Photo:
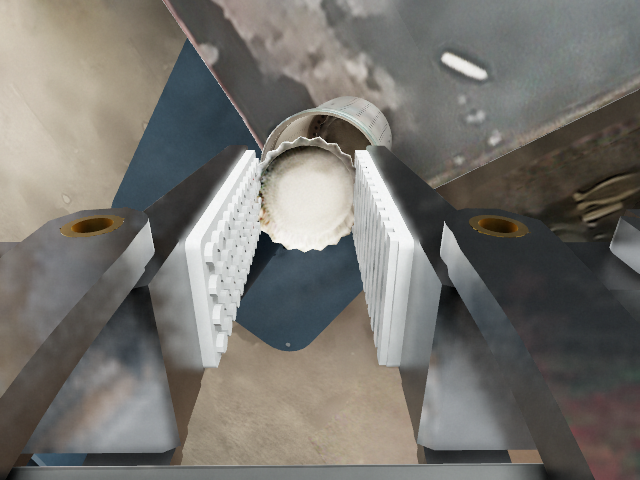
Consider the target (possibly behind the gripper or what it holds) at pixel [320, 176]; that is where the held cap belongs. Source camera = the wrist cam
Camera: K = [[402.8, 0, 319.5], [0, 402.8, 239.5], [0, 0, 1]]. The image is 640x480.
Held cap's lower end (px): [307, 191]
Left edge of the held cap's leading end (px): [258, 191]
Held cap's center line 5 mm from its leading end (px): [306, 196]
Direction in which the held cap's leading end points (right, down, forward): [-0.01, -0.35, 0.94]
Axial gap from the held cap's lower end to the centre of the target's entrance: 15.4 mm
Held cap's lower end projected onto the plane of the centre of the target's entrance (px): [320, 176]
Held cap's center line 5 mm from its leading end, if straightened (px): [302, 198]
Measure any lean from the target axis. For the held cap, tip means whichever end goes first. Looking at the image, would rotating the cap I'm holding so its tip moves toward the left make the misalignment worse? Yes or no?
Yes
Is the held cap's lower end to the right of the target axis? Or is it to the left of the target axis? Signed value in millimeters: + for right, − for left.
0.0
